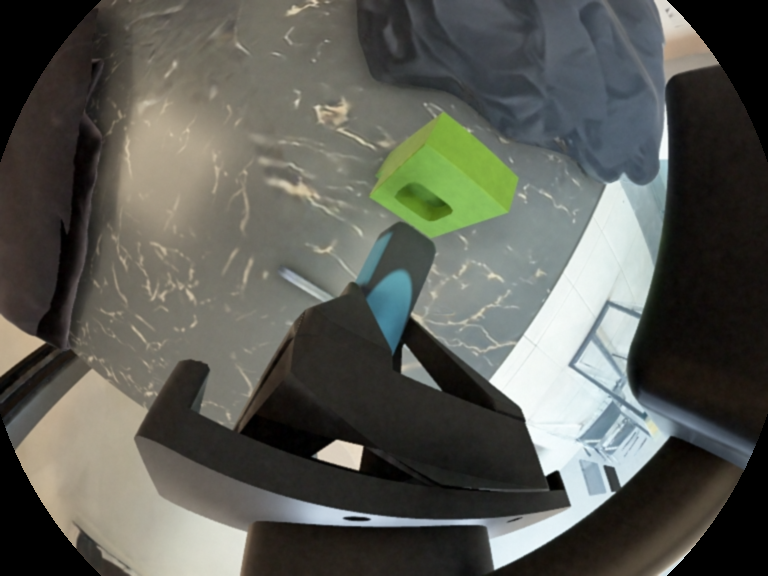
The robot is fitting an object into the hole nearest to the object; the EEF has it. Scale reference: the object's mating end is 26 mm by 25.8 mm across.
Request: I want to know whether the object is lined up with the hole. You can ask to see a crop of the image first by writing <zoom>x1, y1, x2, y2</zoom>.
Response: <zoom>300, 120, 530, 350</zoom>
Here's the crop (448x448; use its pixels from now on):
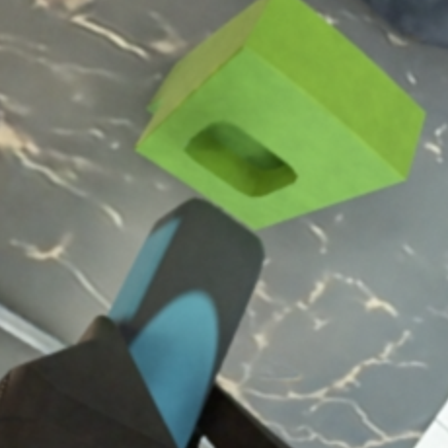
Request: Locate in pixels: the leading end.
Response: (214, 226)
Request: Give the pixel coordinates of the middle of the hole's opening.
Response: (238, 162)
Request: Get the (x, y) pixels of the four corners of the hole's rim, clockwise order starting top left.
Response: (177, 149), (221, 114), (306, 178), (252, 201)
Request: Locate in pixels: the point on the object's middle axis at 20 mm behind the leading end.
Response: (184, 290)
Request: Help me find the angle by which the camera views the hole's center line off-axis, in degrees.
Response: 60°
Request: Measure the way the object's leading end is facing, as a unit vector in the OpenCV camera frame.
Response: [0.41, -0.87, 0.29]
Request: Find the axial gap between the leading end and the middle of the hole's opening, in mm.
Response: 17.7 mm
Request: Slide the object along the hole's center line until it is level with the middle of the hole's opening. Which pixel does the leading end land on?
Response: (240, 173)
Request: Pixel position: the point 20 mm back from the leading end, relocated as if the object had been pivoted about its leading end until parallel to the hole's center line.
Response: (182, 292)
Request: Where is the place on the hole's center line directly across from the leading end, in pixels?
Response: (211, 216)
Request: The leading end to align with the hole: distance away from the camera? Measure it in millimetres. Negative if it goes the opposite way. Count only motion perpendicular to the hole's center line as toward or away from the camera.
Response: -5.0
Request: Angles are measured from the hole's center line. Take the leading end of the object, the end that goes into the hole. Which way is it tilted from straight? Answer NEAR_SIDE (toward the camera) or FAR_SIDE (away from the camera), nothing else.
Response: FAR_SIDE
